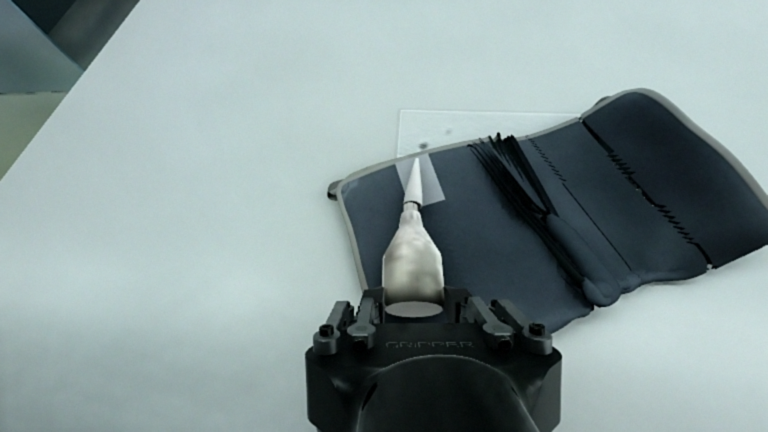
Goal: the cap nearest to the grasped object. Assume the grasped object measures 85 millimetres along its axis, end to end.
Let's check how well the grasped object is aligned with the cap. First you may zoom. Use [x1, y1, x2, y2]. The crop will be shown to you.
[370, 180, 470, 280]
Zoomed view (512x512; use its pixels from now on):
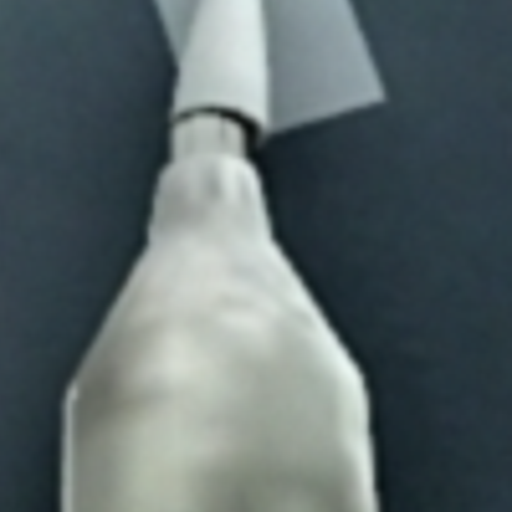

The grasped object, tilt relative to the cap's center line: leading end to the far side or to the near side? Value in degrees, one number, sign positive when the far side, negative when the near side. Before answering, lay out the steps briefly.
If it were straight, the grasped object would be seen about 58° from end-on
It's seen about 56° from end-on
Its tail end leans 58 - 56 = 2° to the near side, so its leading end points to the far side
Answer: 2

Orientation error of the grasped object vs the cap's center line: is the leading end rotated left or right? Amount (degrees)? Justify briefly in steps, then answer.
Leading end at (207, 134)
50 mm back along its center line: (216, 421)
If it were straight, that would be at (179, 423)
The difference has a component of 36.6 px right
At about 6.91 px/mm, that's 36.6 / 6.91 = 5.3 mm
Its tail end leans asin(5.3 / 50) = 6° that way, so its leading end points left
Answer: Left, 6 degrees
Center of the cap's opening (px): (218, 132)
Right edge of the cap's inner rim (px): (259, 136)
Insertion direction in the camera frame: [0.12, -0.86, 0.50]
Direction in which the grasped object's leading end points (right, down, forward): [0.02, -0.85, 0.53]
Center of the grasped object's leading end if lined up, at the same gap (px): (217, 140)
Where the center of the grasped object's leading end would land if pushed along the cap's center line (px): (207, 126)
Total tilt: 6 degrees
